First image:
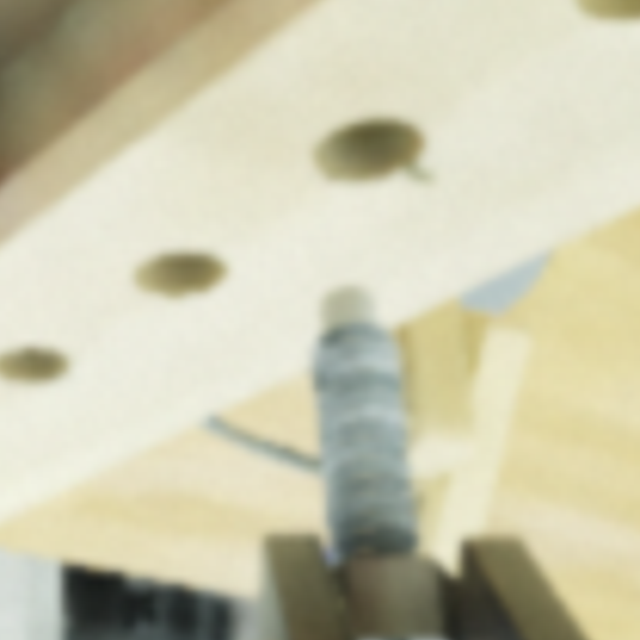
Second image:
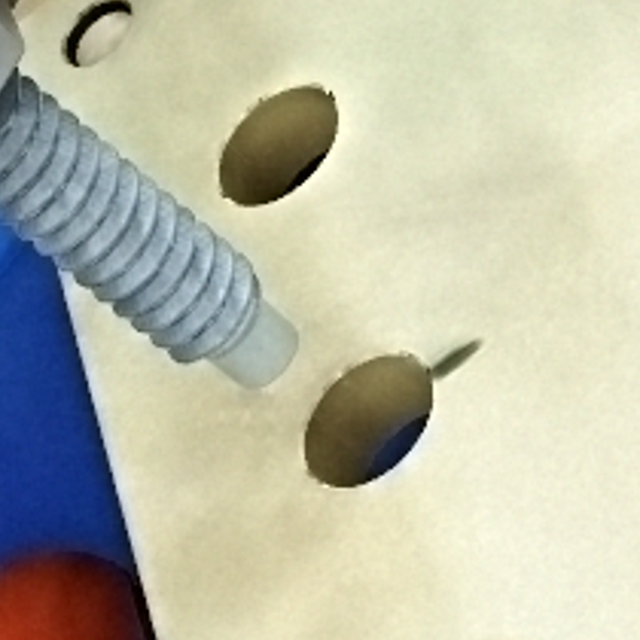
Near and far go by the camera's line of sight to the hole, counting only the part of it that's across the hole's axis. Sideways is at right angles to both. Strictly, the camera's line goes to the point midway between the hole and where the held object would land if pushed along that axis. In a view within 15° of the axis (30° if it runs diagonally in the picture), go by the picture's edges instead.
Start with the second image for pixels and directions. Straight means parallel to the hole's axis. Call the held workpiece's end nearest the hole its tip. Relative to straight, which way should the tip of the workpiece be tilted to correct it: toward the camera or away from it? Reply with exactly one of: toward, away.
away
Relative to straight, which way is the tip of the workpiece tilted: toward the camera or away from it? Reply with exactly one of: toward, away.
toward
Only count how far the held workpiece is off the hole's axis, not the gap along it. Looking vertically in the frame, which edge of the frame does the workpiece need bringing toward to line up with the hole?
The top edge
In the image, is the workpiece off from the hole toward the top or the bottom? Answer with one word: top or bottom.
bottom
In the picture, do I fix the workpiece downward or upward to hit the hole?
Fix it upward in the picture.
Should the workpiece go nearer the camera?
No
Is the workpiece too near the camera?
Yes
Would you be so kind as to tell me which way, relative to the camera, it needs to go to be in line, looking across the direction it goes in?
Away from the camera
